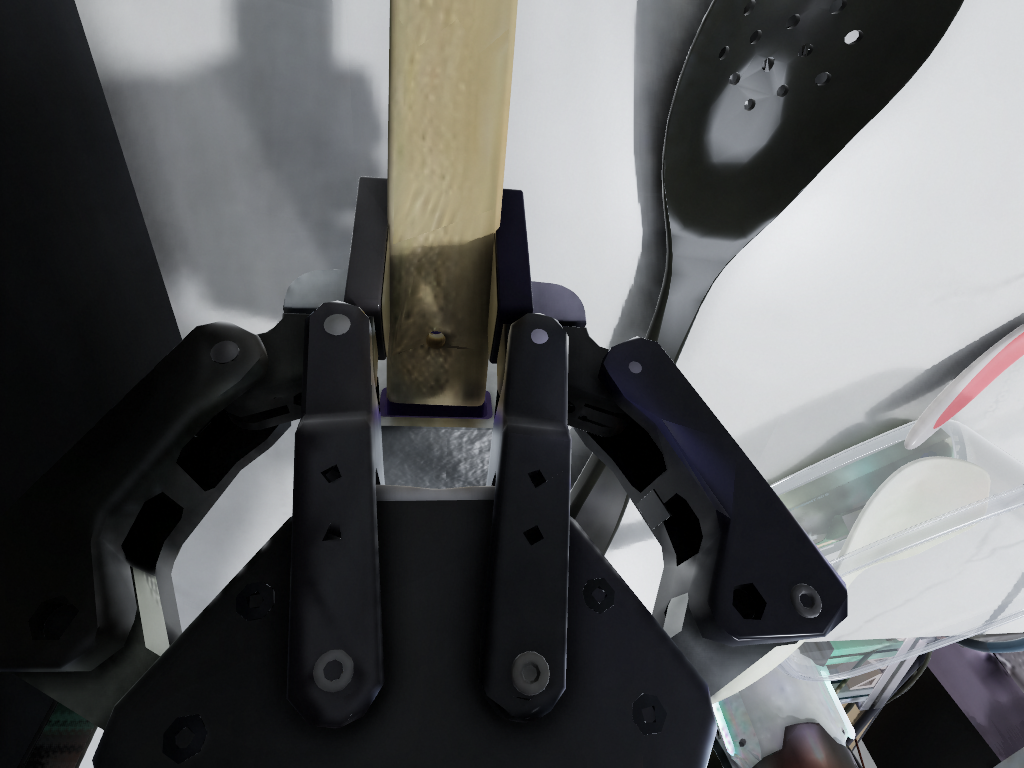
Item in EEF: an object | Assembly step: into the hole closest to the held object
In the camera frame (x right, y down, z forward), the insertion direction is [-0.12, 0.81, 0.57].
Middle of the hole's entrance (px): (436, 402)
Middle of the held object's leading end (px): (436, 398)
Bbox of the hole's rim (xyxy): [383, 388, 488, 417]
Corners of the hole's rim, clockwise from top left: (386, 388), (485, 391), (488, 417), (383, 415)
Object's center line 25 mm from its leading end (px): (441, 308)
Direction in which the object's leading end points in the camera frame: [-0.11, 0.89, 0.45]
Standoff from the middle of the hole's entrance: 1.2 mm
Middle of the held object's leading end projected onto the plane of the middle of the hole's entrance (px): (436, 401)
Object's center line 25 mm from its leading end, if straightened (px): (440, 314)

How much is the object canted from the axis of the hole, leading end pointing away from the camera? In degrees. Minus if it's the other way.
-8

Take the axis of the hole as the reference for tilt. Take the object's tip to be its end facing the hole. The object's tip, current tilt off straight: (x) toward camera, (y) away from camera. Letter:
x

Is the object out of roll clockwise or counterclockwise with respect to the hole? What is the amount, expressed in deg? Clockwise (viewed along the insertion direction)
0 degrees
